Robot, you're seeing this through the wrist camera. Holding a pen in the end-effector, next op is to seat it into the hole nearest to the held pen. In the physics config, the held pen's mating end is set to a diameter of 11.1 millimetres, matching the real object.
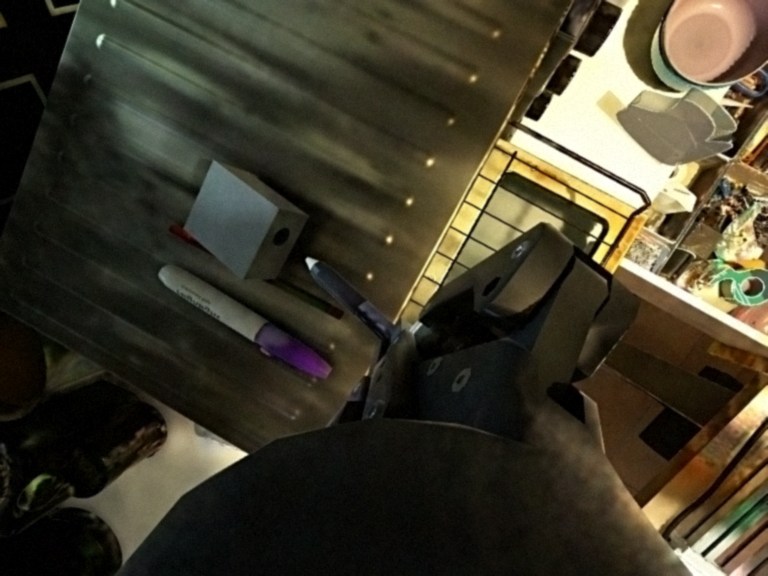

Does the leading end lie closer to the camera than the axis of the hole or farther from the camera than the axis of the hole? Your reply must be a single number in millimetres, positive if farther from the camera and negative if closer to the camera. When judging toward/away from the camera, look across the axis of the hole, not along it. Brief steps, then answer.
Leading end at (307, 258), hole at (281, 236)
Gap along the axis ≈ 20.1 mm
Pushed straight in, it lands at (282, 239)
Its miss has a component of 2.3 px farther from the camera
Scale that way ≈ 1.03 px/mm
Offset = 2.3 / 1.03 = 2.2 mm
Answer: 2.2
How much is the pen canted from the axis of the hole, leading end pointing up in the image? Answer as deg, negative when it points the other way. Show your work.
Leading end at (307, 258)
50 mm back along its center line: (369, 316)
If it were straight, that would be at (374, 311)
The difference has a component of 6.5 px down in the image
At about 1.94 px/mm, that's 6.5 / 1.94 = 3.4 mm
Its tail end leans asin(3.4 / 50) = 4° that way, so its leading end points up in the image
Answer: 4
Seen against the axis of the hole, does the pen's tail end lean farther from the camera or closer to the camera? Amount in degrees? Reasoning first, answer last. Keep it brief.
If it were straight, the pen would be seen about 61° from end-on
It's seen about 58° from end-on
Its tail end leans 61 - 58 = 3° closer to the camera, so its leading end points farther from the camera
Answer: Closer, 3 degrees
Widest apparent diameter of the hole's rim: 21 px
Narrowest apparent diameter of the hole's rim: 13 px
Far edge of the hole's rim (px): (286, 240)
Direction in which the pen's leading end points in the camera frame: [-0.72, -0.61, 0.33]
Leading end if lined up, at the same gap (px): (306, 256)
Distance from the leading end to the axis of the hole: 2.4 mm
